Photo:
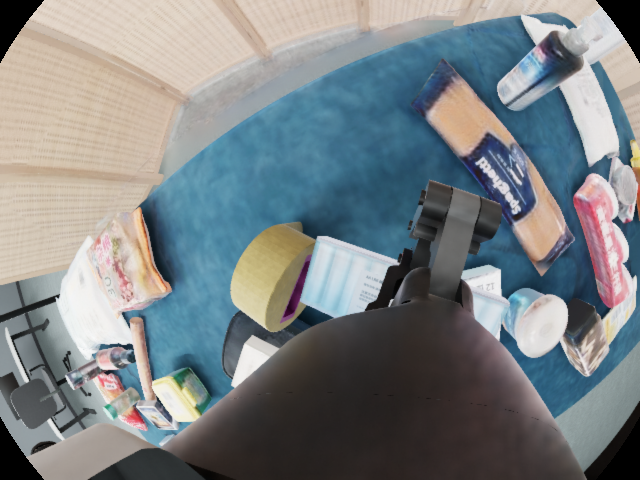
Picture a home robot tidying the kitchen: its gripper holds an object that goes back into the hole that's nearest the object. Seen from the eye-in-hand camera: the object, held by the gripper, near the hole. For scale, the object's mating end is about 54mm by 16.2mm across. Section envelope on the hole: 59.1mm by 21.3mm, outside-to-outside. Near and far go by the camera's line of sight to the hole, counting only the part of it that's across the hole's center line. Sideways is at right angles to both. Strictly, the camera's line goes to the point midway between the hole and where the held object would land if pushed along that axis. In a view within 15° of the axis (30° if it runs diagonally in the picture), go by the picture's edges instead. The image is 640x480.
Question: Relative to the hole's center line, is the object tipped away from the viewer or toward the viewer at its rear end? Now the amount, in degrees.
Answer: 5° toward
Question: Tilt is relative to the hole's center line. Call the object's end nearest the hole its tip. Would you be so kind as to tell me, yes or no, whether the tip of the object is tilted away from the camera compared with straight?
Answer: Yes
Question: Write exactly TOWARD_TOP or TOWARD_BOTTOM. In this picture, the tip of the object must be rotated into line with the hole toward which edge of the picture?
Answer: TOWARD_TOP
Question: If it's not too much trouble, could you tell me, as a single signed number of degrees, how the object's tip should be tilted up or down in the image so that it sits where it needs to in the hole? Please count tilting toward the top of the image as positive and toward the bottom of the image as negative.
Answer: +6°
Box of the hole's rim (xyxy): [282, 259, 316, 318]
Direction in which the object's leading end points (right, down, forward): [-0.85, -0.30, 0.42]
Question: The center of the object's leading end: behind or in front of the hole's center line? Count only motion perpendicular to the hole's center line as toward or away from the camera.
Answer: In front
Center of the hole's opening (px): (299, 289)
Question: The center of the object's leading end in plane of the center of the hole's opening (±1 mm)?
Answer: No
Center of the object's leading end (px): (311, 268)
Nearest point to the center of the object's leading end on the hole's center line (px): (310, 295)
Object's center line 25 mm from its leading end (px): (340, 279)
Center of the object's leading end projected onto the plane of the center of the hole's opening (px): (298, 261)
